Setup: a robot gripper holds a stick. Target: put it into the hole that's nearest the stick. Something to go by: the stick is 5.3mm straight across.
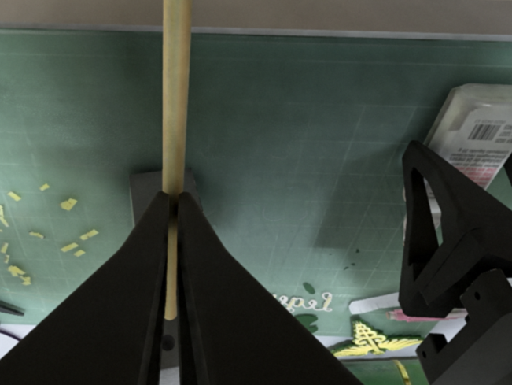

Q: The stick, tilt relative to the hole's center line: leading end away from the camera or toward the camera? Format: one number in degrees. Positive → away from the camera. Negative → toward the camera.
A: 0

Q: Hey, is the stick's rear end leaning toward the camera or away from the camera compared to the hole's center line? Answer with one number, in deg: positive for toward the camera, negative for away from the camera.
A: 0

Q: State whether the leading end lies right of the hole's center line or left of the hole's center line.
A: Right

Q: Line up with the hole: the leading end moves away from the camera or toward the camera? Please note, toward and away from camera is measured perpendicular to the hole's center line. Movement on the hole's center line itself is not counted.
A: Away

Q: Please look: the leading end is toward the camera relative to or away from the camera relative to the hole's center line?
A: Toward

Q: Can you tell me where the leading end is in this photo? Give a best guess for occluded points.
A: (169, 313)

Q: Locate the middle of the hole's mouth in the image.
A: (167, 342)

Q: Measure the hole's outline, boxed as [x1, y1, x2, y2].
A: [159, 334, 175, 351]

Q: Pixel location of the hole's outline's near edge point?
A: (167, 351)

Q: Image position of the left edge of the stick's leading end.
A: (162, 312)

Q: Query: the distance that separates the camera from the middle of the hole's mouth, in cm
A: 19.5 cm

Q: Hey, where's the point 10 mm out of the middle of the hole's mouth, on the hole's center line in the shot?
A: (167, 331)

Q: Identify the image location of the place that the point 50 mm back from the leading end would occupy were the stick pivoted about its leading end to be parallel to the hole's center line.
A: (171, 229)

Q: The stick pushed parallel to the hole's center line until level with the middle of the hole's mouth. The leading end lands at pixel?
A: (169, 347)
